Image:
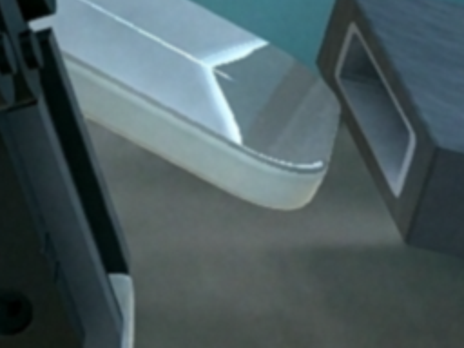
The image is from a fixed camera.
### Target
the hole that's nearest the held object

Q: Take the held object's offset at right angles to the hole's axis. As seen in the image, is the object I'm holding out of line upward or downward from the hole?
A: downward
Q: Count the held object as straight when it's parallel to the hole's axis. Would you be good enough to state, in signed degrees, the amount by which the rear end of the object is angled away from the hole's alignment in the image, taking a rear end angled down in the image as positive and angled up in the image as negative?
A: -15°
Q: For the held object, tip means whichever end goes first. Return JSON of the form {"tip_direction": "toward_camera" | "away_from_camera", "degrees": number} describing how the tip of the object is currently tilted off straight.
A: {"tip_direction": "toward_camera", "degrees": 9}
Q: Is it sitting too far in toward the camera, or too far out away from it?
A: Too far in toward the camera
